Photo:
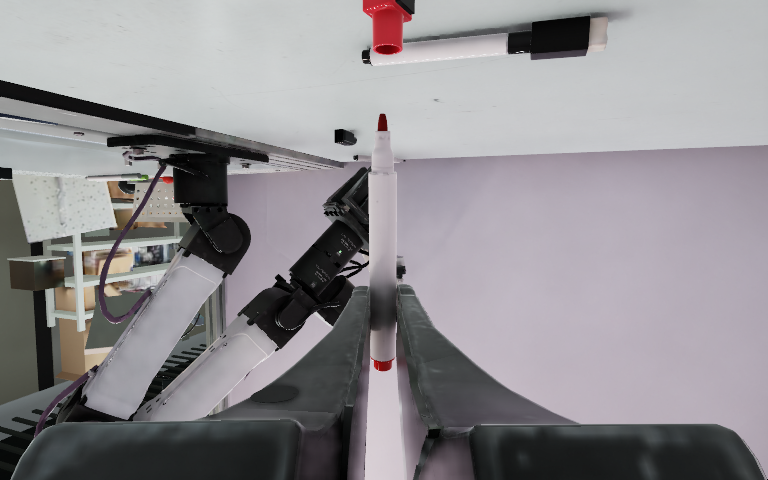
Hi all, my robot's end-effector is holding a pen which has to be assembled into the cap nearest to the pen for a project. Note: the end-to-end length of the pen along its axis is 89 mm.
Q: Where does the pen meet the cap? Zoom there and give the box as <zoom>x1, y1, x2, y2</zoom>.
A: <zoom>290, 10, 510, 230</zoom>
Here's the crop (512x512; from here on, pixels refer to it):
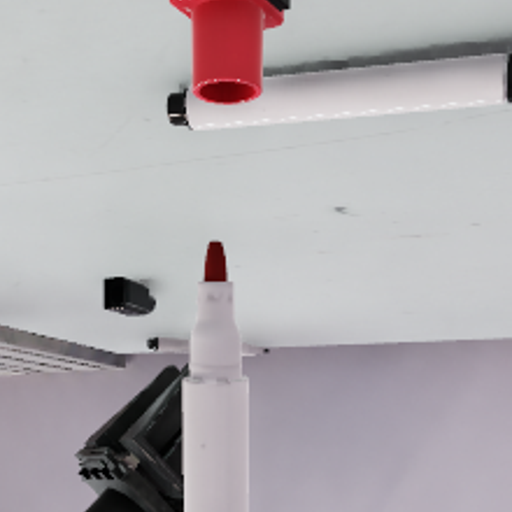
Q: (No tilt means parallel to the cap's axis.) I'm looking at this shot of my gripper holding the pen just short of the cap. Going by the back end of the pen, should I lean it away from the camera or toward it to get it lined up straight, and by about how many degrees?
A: Toward the camera, 12°
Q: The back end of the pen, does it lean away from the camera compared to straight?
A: Yes
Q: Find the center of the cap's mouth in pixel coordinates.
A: (227, 92)
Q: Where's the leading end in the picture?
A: (215, 240)
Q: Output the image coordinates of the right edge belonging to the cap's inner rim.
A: (255, 92)
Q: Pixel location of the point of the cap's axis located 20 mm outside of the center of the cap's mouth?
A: (226, 247)
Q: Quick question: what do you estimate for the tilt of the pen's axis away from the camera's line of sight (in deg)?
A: 90
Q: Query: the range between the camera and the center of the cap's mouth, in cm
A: 14.3 cm
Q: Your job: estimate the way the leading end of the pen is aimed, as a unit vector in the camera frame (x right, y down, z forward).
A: [0.00, -0.96, -0.28]
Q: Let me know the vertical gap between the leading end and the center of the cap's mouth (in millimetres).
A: 19.1
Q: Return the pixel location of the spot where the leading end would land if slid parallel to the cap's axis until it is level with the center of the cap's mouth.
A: (215, 92)
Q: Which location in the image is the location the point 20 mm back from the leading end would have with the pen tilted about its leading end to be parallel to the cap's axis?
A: (215, 392)
